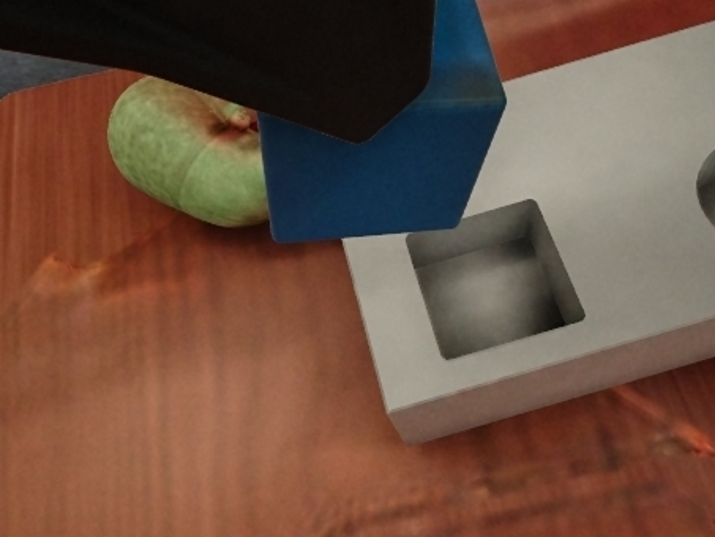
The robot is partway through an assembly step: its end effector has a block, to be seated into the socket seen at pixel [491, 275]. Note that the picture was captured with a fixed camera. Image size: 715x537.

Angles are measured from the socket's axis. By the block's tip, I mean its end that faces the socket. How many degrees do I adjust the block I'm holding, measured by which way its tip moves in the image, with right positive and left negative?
13.7°

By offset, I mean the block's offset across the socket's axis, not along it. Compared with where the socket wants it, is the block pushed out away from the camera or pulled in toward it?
Pushed out

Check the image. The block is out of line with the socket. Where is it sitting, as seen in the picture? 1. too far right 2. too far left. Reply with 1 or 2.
2

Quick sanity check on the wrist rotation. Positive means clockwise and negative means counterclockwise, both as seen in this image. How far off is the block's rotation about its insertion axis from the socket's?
5.3°

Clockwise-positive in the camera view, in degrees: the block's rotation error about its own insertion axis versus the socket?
5.3°
